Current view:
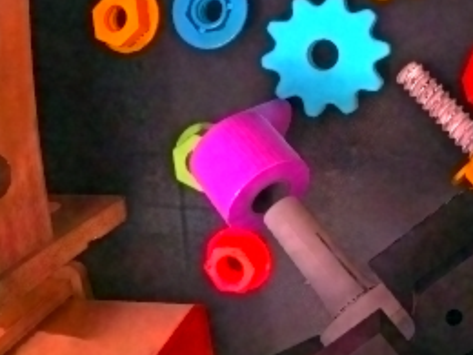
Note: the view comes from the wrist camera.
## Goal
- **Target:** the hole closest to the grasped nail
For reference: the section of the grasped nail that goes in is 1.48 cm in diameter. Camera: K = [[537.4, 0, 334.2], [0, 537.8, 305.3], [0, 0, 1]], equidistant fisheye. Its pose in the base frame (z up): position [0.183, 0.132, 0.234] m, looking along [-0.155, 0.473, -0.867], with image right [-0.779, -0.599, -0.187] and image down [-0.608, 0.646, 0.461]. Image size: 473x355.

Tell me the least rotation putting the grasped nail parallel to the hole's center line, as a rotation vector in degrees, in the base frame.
[1, 5, 2]

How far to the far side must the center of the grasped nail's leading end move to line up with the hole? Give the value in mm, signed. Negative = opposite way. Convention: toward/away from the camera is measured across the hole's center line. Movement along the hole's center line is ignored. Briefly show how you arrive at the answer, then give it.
Leading end at (279, 209), hole at (269, 197)
Gap along the axis ≈ 7.2 mm
Pushed straight in, it lands at (268, 195)
Its miss has a component of 2.6 px to the near side
Scale that way ≈ 1.39 px/mm
Offset = 2.6 / 1.39 = 1.9 mm
Final answer: 1.9

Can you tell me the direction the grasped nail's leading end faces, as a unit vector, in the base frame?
[0.91, -0.04, -0.41]

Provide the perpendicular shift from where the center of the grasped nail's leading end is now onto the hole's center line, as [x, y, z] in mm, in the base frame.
[-0.8, 1.0, -1.4]

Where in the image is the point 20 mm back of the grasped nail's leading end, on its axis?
(313, 251)

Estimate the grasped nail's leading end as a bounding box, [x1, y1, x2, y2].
[263, 195, 295, 223]

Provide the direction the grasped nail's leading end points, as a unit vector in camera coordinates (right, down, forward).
[-0.61, -0.77, 0.20]
